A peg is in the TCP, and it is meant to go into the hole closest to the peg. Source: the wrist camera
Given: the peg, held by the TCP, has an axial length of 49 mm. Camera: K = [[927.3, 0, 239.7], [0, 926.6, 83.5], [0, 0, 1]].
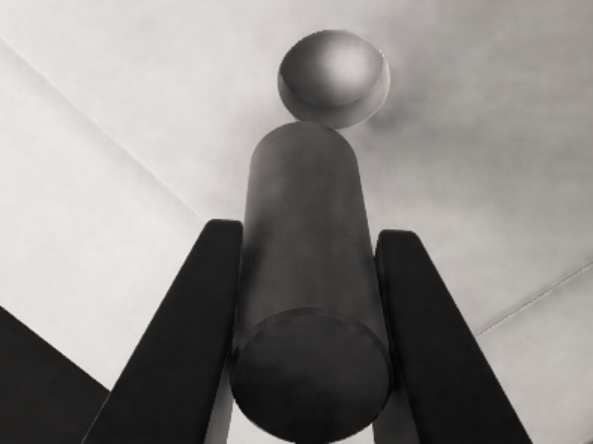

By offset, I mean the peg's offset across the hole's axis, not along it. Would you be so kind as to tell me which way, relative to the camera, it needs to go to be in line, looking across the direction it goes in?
Toward the camera

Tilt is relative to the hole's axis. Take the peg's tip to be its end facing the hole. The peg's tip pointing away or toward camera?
away

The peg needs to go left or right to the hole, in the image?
Right

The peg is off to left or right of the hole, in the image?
Left
